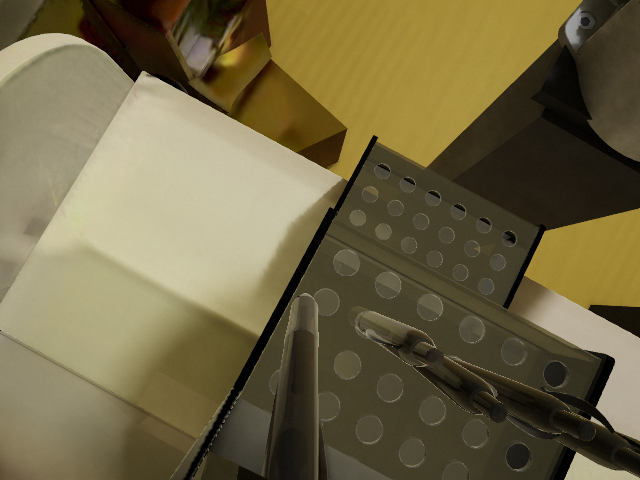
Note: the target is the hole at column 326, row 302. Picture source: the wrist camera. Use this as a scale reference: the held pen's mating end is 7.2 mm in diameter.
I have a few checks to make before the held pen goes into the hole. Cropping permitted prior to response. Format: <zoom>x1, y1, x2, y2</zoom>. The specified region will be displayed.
<zoom>250, 250, 360, 360</zoom>
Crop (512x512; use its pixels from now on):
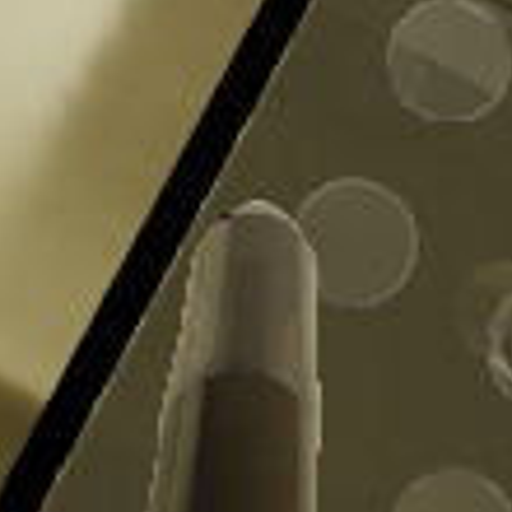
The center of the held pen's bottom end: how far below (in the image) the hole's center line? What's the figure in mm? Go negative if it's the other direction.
-2
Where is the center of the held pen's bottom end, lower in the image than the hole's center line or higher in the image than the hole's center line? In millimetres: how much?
2 mm higher
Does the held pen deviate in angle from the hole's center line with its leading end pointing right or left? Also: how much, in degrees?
2° right
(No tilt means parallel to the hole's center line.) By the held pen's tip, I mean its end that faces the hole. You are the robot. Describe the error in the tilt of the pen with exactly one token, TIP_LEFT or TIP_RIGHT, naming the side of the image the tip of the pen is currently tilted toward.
TIP_RIGHT
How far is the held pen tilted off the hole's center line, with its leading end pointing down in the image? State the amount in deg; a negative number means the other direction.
-15
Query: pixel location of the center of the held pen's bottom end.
[258, 217]
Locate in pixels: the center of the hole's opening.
[354, 243]
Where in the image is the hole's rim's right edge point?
[414, 243]
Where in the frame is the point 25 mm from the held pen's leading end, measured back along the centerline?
[250, 304]
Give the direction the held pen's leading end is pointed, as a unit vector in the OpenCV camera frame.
[0.00, -0.17, 0.99]
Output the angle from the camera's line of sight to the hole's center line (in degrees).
3
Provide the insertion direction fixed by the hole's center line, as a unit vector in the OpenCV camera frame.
[-0.04, 0.10, 0.99]
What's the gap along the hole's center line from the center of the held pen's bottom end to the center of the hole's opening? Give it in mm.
Can't tell exactly from nearly end-on: probably 0 to 22 mm. A side view would help.
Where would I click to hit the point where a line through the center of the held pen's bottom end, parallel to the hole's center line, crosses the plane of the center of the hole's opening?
[258, 216]
